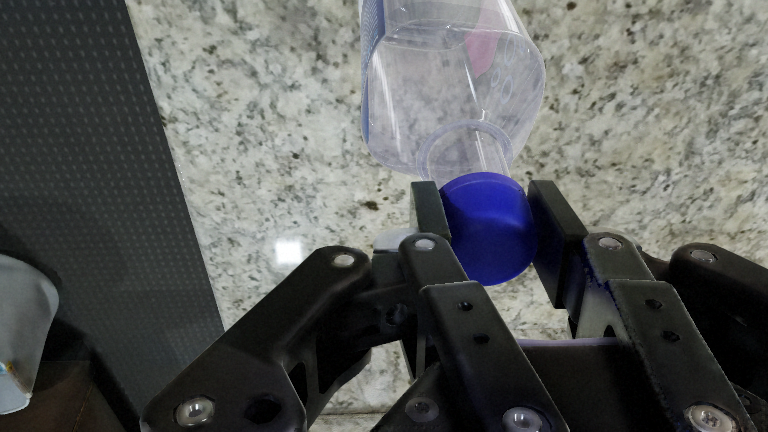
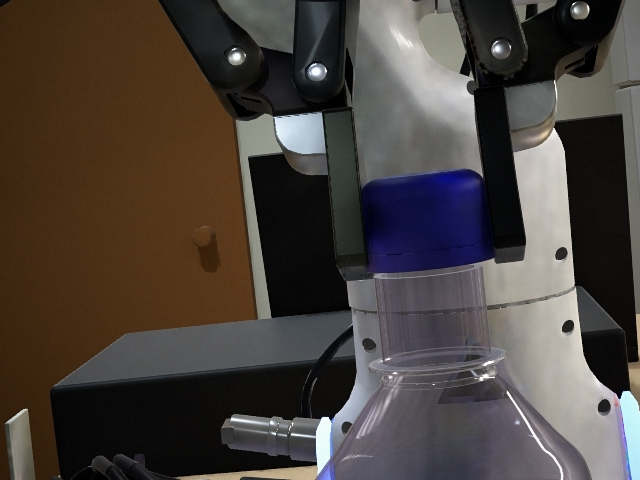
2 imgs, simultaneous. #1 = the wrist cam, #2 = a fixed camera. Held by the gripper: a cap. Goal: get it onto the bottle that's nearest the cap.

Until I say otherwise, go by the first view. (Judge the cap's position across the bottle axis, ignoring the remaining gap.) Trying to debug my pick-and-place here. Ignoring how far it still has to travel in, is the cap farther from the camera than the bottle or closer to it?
Farther
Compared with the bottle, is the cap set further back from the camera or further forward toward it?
Further back
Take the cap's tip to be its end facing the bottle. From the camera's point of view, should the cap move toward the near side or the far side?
Toward the near side.
